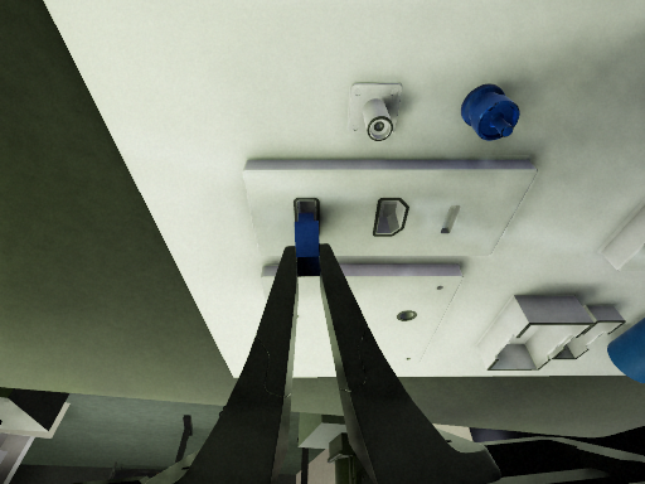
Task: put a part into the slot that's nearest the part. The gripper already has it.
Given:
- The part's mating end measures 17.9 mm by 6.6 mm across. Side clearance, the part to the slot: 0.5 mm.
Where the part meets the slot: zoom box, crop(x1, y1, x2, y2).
crop(230, 150, 380, 300)
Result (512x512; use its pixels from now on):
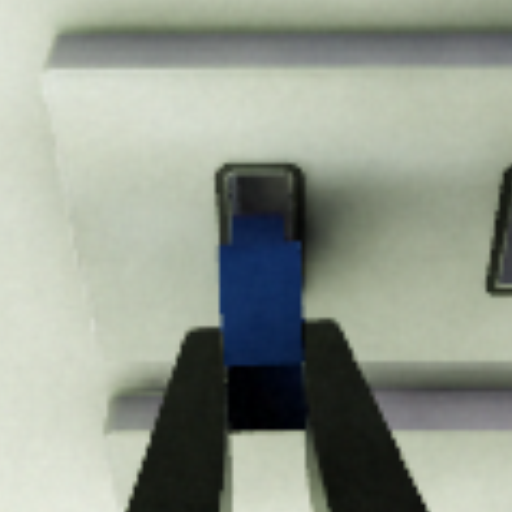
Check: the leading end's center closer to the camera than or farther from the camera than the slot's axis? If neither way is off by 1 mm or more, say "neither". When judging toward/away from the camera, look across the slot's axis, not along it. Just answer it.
farther
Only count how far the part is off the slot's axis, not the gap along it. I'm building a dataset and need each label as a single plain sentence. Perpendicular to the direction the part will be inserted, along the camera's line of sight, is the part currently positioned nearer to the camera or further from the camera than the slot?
It is positioned further from the camera.
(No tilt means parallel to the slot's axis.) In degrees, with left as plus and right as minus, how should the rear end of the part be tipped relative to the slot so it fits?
+3°
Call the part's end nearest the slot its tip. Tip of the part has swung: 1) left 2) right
1
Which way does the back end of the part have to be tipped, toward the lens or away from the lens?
Away from the lens
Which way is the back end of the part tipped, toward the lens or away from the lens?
Toward the lens
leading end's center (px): (258, 274)
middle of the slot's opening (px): (261, 235)
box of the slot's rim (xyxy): [228, 174, 291, 289]
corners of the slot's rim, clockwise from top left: (228, 174), (289, 174), (291, 289), (236, 289)
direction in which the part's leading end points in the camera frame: [-0.07, -0.56, 0.82]
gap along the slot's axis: 3.7 mm
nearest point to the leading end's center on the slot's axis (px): (260, 253)
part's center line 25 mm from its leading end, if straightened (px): (251, 423)
